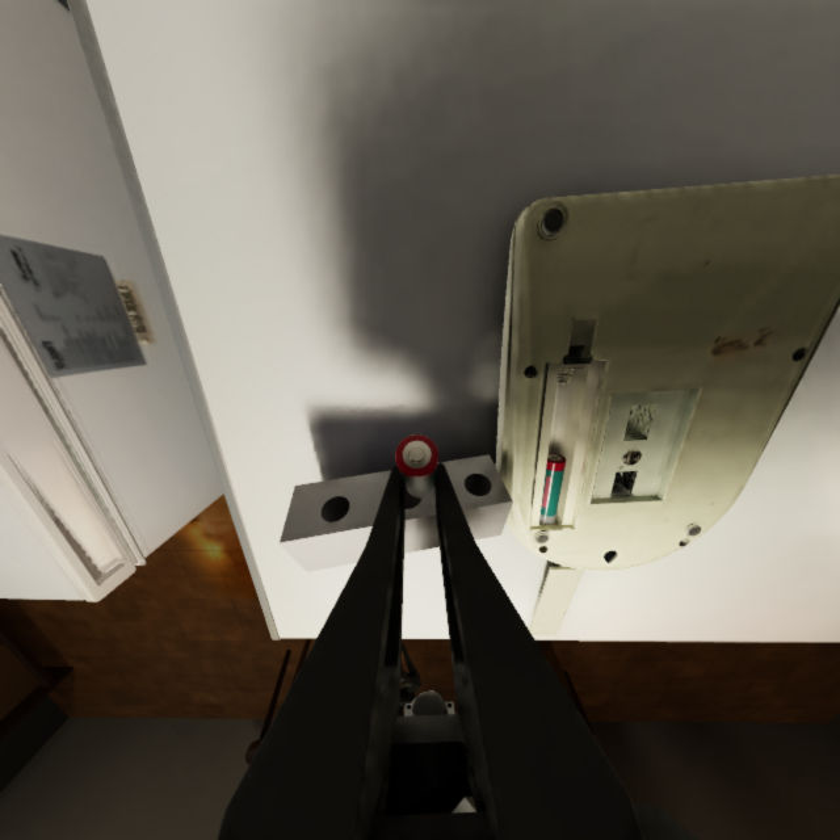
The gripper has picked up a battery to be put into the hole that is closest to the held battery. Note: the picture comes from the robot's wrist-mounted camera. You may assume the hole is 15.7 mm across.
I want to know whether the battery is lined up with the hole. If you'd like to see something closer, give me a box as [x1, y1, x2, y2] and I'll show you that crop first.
[320, 380, 520, 580]
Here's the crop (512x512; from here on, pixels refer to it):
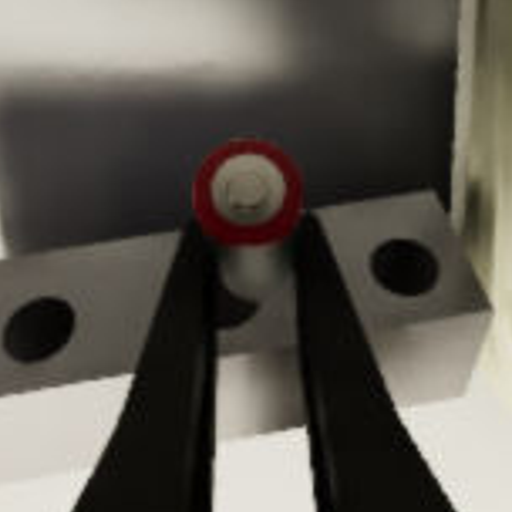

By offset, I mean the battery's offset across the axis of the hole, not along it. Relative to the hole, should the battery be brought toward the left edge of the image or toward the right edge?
It should be brought toward the left edge.

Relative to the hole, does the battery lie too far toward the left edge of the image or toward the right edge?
It lies too far toward the right edge.

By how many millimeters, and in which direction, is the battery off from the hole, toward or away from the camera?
7 mm toward the camera

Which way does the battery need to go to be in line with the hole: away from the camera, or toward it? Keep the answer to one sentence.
It needs to go away from the camera.

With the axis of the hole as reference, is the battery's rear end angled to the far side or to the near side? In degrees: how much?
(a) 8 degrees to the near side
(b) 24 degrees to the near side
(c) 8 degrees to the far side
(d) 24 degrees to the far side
b
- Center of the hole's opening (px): x=226, y=296
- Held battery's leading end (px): x=256, y=264
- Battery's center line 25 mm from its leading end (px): x=252, y=234
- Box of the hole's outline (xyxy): [191, 267, 261, 328]
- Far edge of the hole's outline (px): x=223, y=267
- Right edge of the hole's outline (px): x=261, y=292
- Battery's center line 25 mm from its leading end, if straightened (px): x=248, y=177
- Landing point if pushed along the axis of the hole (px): x=260, y=320
